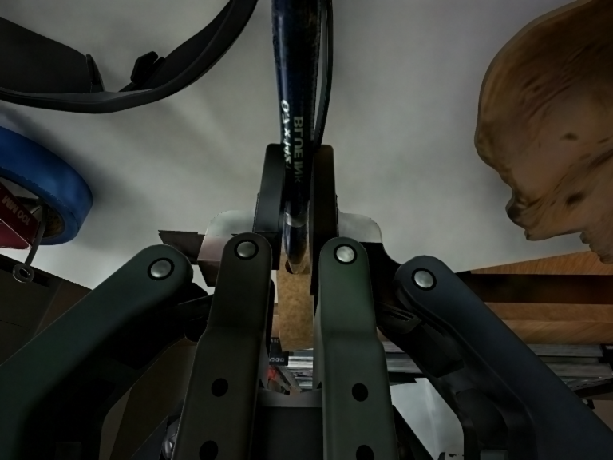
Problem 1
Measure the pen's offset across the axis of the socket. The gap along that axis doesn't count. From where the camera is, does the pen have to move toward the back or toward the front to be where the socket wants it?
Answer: back
